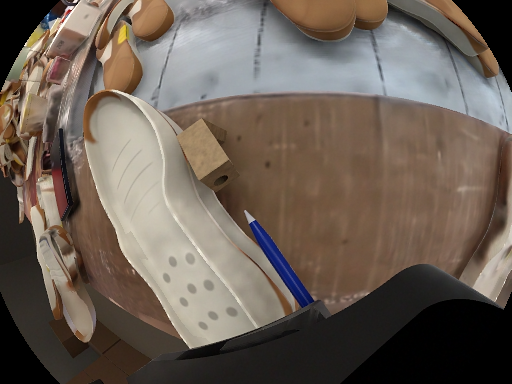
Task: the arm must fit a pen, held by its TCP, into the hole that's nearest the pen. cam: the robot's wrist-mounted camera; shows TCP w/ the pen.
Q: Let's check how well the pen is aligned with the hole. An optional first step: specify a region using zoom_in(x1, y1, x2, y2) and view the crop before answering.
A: zoom_in(160, 150, 300, 290)
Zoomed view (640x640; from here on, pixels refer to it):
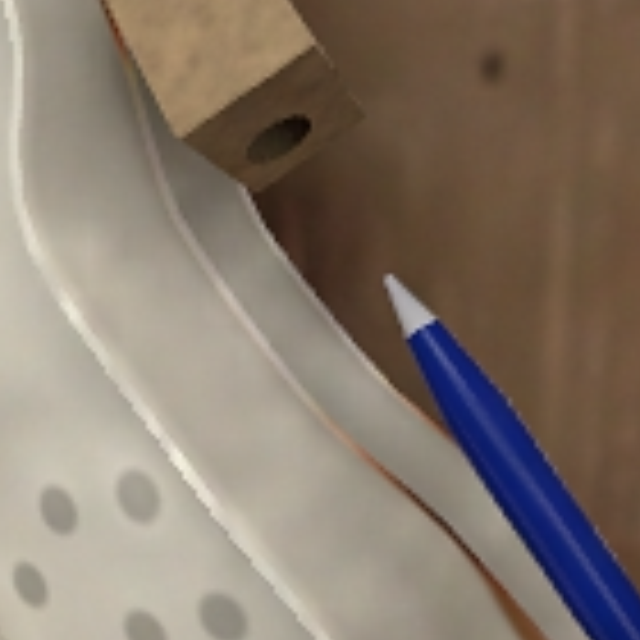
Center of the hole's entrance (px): (278, 140)
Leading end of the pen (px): (387, 277)
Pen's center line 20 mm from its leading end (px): (477, 414)
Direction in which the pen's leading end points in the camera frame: [-0.54, -0.78, 0.31]
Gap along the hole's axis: 0.0245 m
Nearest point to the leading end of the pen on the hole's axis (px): (372, 291)
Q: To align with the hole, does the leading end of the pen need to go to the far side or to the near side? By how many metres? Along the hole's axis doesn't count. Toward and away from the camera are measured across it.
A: 0.0019 m to the far side
